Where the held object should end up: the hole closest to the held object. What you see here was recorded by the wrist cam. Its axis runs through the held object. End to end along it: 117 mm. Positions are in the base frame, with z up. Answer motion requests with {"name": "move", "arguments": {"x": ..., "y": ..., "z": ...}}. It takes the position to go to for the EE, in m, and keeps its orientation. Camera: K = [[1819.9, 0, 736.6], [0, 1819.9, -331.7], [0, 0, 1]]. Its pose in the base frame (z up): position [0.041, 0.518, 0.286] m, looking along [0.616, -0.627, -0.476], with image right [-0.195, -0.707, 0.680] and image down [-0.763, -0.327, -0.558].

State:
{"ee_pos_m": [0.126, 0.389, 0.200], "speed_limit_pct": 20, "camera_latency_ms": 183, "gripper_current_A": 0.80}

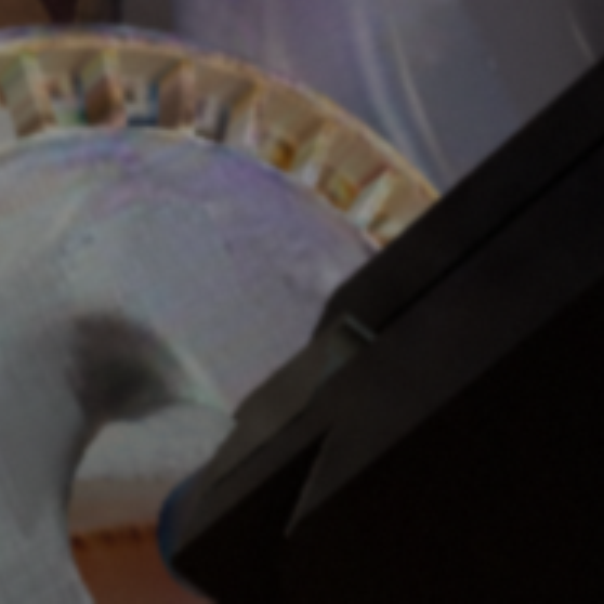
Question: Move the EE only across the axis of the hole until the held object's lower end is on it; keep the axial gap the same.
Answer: {"name": "move", "arguments": {"x": 0.129, "y": 0.391, "z": 0.200}}
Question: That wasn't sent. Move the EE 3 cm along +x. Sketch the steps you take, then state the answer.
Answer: Now at [0.126, 0.389, 0.200]
Move by [0.030, 0.000, 0.000]
x: 0.126 + 0.030 = 0.156
y: 0.389 + 0.000 = 0.389
z: 0.200 + 0.000 = 0.200
Answer: {"name": "move", "arguments": {"x": 0.156, "y": 0.389, "z": 0.200}}
